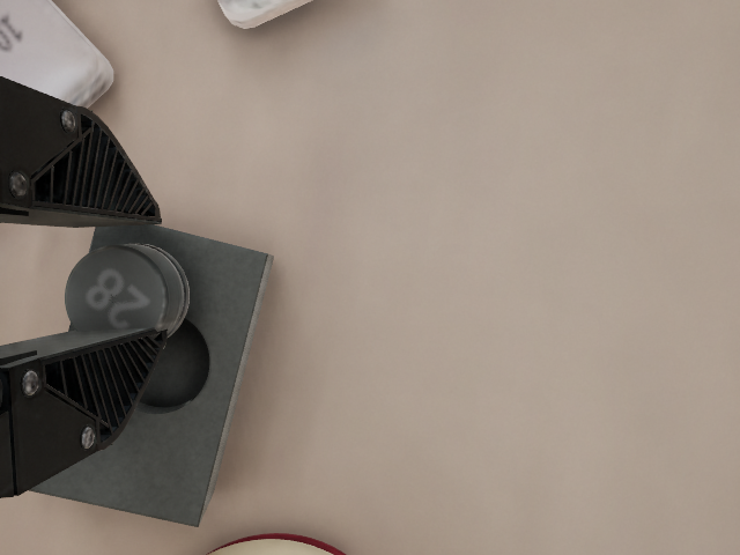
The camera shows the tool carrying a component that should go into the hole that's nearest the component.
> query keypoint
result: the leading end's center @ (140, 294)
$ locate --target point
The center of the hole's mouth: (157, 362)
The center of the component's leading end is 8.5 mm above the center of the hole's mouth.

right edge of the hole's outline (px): (209, 361)
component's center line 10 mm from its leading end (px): (125, 297)
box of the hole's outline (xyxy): [103, 310, 209, 413]
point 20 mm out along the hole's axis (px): (140, 371)
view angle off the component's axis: 23°
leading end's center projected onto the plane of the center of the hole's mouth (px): (147, 293)
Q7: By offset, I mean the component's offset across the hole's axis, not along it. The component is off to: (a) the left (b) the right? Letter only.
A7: a
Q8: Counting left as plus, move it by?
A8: -3.0 mm
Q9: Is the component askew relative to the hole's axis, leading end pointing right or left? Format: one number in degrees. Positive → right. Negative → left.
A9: 9
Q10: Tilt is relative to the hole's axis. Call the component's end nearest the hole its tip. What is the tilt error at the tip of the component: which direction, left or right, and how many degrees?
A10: Right, 9°
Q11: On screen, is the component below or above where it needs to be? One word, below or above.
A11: above
